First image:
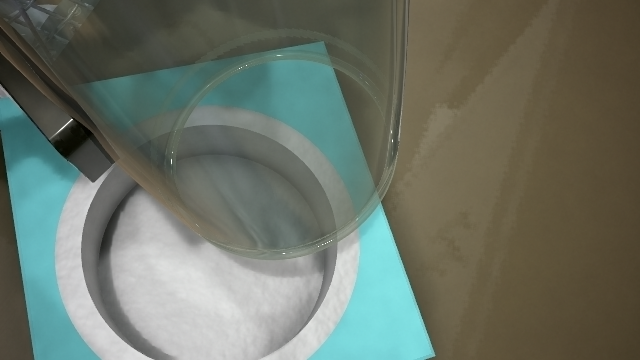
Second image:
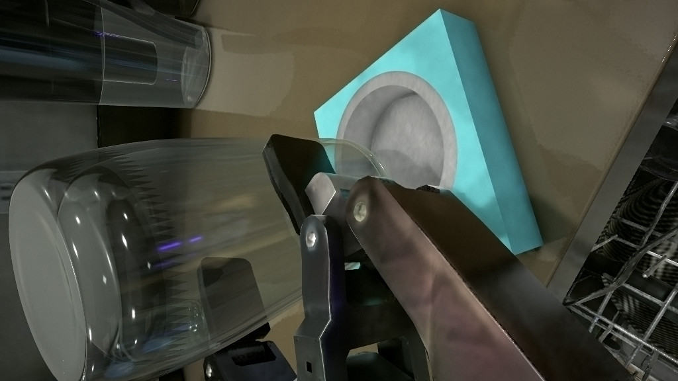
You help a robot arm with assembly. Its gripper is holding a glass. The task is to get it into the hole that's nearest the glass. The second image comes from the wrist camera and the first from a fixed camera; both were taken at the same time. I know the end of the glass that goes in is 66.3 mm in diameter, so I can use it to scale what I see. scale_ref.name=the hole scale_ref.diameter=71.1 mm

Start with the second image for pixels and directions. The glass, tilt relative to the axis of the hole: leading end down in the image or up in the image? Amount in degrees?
Up, 5°
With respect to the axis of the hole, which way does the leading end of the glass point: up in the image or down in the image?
Up
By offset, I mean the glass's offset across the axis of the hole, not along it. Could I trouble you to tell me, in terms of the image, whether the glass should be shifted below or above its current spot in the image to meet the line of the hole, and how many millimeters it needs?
Above, 21.0 mm
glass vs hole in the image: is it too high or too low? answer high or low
low
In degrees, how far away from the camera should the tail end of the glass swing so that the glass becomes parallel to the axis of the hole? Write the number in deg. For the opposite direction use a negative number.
16
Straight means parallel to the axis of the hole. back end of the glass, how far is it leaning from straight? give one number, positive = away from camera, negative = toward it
-16°
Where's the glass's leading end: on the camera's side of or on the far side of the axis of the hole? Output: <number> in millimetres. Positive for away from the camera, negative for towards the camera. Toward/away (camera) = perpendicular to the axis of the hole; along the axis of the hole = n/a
17.9
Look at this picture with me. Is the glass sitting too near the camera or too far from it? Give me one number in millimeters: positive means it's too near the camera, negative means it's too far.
-17.9 mm
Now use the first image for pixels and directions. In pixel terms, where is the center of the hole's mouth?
[214, 238]
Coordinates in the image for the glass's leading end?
[280, 149]
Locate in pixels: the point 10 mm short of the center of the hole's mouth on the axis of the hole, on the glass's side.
[213, 228]
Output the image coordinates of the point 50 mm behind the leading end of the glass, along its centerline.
[233, 30]
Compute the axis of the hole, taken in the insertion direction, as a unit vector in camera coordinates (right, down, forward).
[-0.16, 0.35, 0.92]
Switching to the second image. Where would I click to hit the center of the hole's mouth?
[384, 157]
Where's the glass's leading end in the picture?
[341, 200]
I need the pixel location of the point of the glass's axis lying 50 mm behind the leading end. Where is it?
[271, 220]
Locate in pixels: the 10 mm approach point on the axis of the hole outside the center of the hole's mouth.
[370, 157]
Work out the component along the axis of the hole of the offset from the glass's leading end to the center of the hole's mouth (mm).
15.5 mm
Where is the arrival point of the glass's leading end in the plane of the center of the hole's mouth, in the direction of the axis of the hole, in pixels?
[363, 198]
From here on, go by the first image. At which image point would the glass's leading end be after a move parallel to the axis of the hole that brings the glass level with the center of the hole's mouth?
[275, 169]
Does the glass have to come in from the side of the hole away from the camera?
Yes
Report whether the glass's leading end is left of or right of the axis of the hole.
Right
